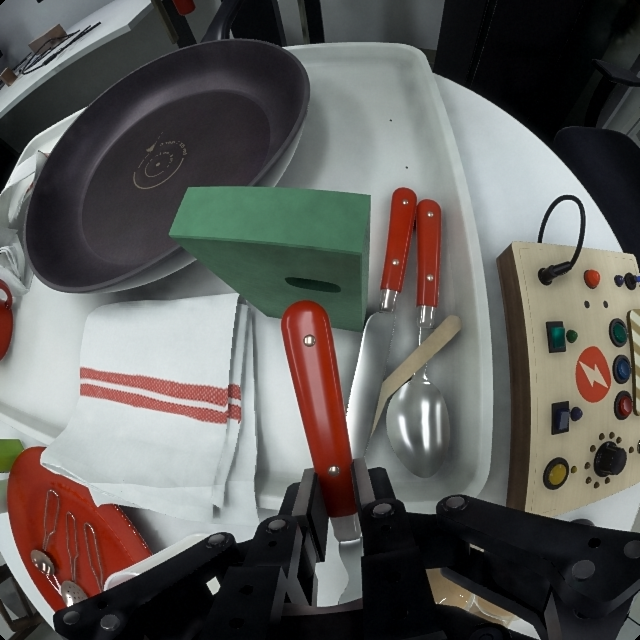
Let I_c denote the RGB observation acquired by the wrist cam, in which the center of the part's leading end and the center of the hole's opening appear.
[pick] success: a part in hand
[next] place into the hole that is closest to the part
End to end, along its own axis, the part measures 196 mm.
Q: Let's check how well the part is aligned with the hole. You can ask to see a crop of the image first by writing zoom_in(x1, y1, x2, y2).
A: zoom_in(110, 210, 410, 510)
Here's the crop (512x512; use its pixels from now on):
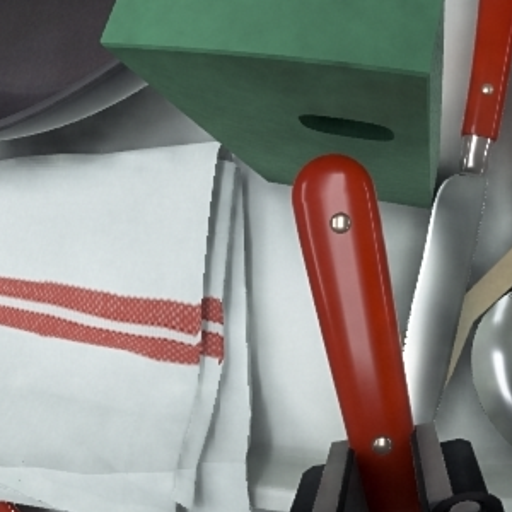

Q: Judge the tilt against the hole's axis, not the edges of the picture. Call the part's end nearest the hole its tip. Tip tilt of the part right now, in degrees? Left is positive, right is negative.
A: +23°

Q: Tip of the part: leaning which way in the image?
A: Left

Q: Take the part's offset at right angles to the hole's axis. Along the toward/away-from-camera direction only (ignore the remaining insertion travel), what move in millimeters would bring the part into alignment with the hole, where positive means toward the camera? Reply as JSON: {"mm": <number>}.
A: {"mm": 2.3}

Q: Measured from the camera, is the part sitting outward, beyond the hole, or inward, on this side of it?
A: Outward
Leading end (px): (325, 155)
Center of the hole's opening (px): (346, 128)
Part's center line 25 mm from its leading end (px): (346, 261)
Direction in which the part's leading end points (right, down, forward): [-0.20, -0.96, 0.19]
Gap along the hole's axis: 6.9 mm
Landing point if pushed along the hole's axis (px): (332, 128)
